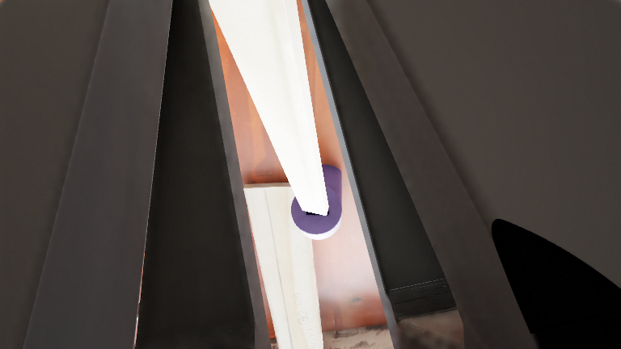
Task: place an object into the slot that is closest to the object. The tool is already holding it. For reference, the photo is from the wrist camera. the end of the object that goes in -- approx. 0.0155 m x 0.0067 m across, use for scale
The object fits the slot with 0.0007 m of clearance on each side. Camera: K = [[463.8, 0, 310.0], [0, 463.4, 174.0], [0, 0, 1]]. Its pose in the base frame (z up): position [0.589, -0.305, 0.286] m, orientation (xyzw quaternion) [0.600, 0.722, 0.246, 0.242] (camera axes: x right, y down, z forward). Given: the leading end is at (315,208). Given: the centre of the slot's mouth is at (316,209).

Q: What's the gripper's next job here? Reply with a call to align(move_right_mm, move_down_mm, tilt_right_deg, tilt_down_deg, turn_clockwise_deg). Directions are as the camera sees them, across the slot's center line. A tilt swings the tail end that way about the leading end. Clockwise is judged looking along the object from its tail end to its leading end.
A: align(-0.9, -4.8, 0, -1, -11)
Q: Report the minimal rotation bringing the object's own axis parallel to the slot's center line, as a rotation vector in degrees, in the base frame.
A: [0, -1, 0]
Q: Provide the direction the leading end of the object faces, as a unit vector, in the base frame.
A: [0.80, 0.16, -0.58]
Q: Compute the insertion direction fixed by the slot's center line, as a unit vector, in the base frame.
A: [0.81, 0.17, -0.57]
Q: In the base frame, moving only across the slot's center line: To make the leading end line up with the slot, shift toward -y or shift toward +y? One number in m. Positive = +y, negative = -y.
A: -0.0015
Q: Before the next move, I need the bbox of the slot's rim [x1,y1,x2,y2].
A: [303, 202, 329, 215]
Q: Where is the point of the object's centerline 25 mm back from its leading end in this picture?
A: (312,200)
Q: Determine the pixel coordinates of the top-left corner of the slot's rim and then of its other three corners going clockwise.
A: (303,202), (329,203), (328,215), (303,214)
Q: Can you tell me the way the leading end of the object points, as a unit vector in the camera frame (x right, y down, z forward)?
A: [0.06, 0.25, 0.97]
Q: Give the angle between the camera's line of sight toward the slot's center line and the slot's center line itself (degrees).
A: 11 degrees
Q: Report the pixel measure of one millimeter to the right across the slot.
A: 1.5
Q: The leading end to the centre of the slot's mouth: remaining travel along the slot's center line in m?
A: Hard to tell when looking along the axis: about 0.0070 to 0.0390 m. A look from the side would settle it.
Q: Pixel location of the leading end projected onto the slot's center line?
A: (313,200)
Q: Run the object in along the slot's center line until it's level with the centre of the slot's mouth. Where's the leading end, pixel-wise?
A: (317,216)
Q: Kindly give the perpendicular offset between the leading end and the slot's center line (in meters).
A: 0.0048 m
